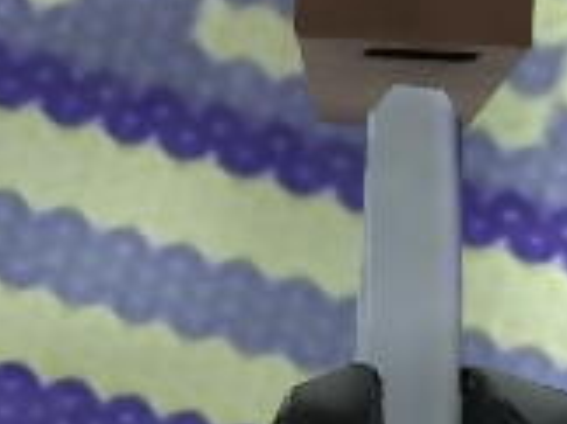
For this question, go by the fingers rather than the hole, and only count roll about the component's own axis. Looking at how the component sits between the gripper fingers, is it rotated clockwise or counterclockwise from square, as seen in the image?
Clockwise
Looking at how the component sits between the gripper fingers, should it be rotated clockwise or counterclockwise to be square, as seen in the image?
Counterclockwise
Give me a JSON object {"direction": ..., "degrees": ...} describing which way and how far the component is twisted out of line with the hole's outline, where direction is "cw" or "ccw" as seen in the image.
{"direction": "cw", "degrees": 11.7}
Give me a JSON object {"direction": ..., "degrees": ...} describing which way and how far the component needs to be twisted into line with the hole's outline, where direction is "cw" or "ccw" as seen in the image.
{"direction": "ccw", "degrees": 11.7}
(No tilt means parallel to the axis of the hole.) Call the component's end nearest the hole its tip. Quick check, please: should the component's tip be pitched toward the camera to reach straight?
Yes
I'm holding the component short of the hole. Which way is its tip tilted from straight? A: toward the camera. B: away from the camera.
B
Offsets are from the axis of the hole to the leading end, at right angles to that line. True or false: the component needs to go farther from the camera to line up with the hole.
False
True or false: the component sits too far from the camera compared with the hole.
True
